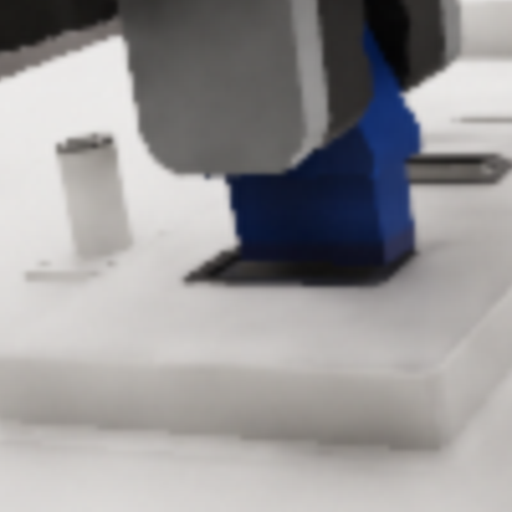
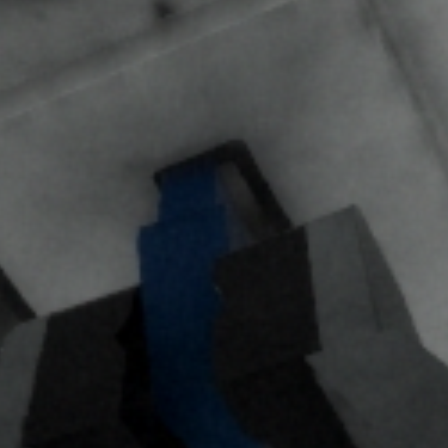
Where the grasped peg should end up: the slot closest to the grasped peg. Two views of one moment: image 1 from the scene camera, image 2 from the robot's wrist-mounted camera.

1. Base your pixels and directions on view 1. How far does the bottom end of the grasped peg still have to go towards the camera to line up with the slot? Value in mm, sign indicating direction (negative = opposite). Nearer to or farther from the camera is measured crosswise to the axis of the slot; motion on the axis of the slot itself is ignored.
0
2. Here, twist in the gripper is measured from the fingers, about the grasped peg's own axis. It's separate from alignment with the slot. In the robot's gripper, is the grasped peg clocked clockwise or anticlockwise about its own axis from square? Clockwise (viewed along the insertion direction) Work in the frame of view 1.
clockwise
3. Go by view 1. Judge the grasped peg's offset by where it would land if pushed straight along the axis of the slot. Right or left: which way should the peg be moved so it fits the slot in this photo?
left
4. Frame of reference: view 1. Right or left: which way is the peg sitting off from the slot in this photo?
right
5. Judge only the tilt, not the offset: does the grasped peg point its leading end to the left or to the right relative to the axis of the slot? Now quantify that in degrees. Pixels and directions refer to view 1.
right, 2 deg
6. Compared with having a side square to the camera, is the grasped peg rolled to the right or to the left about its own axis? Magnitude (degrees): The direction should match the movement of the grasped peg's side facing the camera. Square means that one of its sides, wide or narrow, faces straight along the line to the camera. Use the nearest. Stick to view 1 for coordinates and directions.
left, 35 deg
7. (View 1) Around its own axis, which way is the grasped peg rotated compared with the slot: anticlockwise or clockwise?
clockwise
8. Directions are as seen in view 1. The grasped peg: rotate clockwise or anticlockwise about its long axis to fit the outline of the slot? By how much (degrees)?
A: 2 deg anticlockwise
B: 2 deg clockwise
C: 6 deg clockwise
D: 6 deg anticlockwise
D
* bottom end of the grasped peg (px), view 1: [327, 252]
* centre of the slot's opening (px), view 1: [297, 265]
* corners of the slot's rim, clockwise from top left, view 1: [202, 277], [236, 253], [395, 254], [365, 279]
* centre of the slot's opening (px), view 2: [239, 230]
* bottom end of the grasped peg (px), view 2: [215, 223]
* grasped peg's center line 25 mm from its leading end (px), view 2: [217, 412]
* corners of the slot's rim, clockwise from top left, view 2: [174, 181], [233, 159], [301, 276], [246, 295]
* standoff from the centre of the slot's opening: 1 mm
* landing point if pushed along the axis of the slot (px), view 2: [215, 219]
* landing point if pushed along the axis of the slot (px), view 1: [328, 259]
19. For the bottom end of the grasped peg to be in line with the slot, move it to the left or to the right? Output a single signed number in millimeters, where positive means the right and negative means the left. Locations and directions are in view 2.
3
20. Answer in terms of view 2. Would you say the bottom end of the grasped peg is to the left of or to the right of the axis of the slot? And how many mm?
left, 3 mm
